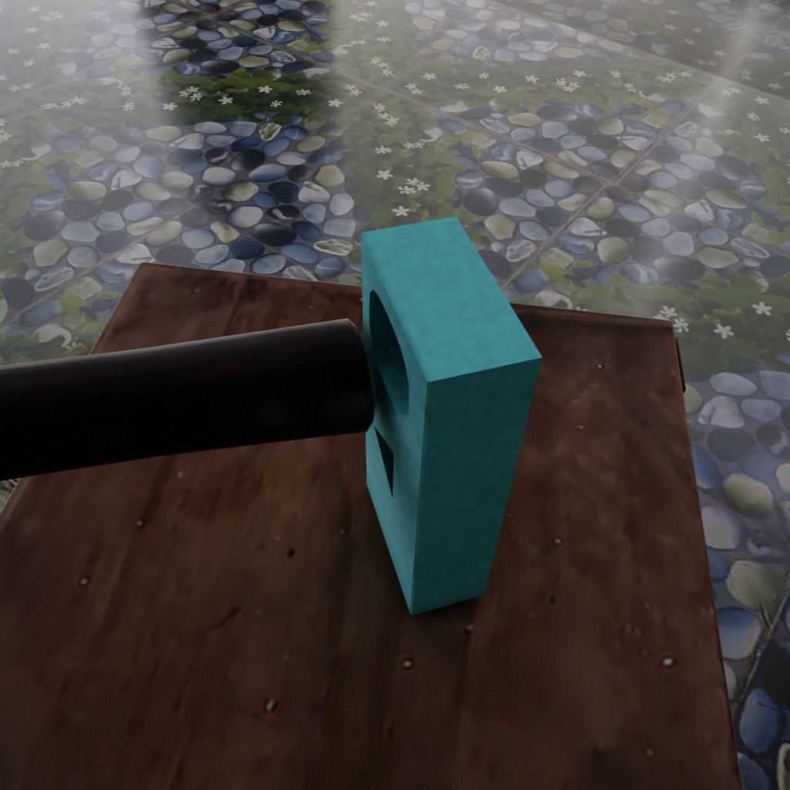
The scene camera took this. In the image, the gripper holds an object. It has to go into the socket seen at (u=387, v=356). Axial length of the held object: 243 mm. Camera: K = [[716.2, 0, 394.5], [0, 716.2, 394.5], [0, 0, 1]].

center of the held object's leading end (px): [363, 373]
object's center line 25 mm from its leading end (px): [263, 387]
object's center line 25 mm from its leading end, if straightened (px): [265, 394]
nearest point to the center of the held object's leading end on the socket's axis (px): [375, 358]
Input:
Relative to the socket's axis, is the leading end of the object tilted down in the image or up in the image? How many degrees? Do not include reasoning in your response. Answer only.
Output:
down, 4 degrees
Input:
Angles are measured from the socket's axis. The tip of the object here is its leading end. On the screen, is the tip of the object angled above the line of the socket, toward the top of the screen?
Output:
No
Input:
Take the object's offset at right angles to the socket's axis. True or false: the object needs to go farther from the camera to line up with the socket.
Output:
False
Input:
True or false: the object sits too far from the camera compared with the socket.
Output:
True
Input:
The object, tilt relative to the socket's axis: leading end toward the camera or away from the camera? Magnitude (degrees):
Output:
0 degrees
